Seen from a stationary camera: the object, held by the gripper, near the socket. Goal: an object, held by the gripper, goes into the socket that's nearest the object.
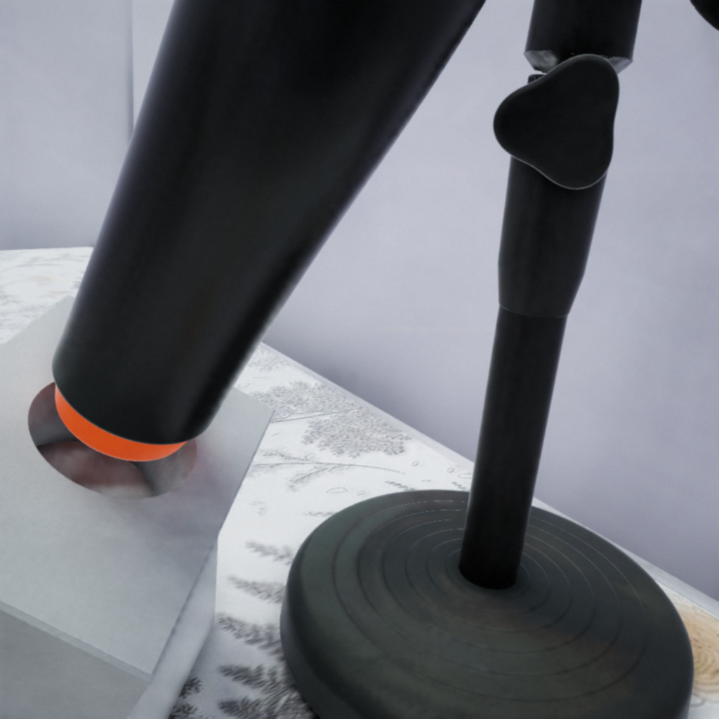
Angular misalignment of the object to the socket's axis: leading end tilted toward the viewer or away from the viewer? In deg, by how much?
toward, 1 degree
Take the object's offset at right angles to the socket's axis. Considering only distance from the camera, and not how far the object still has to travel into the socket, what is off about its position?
It is too far from the camera
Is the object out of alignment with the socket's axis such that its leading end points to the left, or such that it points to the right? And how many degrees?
0 degrees
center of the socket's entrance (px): [117, 432]
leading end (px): [121, 416]
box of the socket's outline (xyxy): [27, 374, 196, 498]
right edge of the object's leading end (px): [182, 443]
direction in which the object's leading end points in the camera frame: [-0.50, 0.75, 0.44]
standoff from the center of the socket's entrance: 2 mm
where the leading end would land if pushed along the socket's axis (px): [117, 425]
